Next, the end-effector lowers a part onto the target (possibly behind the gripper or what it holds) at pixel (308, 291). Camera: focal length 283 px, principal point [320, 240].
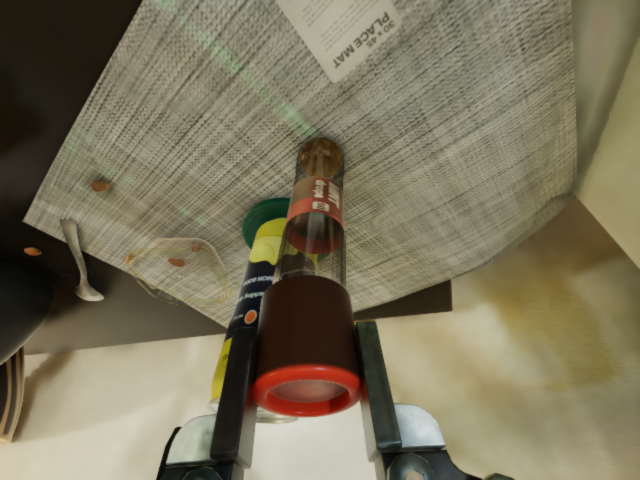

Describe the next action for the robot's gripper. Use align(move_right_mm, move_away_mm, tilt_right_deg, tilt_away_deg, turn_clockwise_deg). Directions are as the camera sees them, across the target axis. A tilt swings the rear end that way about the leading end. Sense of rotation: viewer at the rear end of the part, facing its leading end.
align(0.3, 0.2, -5, 7, 0)
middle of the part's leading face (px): [306, 304]
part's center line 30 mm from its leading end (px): [306, 375]
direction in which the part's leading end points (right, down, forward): [-0.03, -0.65, 0.76]
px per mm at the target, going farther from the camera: 1.2
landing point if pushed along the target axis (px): [307, 290]
